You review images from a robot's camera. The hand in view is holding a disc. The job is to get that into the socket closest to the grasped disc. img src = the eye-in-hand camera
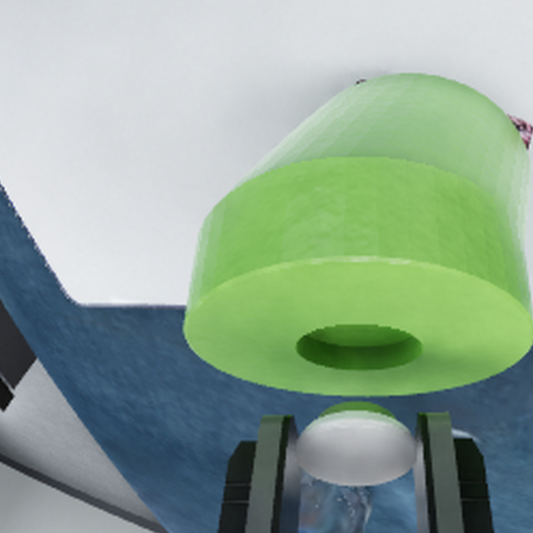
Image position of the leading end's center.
(356, 425)

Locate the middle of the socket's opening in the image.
(359, 350)

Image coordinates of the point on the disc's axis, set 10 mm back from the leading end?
(356, 461)

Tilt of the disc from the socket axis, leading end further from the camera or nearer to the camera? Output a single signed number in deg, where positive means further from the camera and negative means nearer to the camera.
+22

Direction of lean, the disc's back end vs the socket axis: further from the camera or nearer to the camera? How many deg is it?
Nearer, 22 degrees

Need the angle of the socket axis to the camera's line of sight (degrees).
69 degrees

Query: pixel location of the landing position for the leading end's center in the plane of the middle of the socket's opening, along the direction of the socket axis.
(357, 349)

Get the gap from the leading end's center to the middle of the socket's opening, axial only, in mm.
19.5 mm

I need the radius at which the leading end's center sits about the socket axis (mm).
0.6 mm
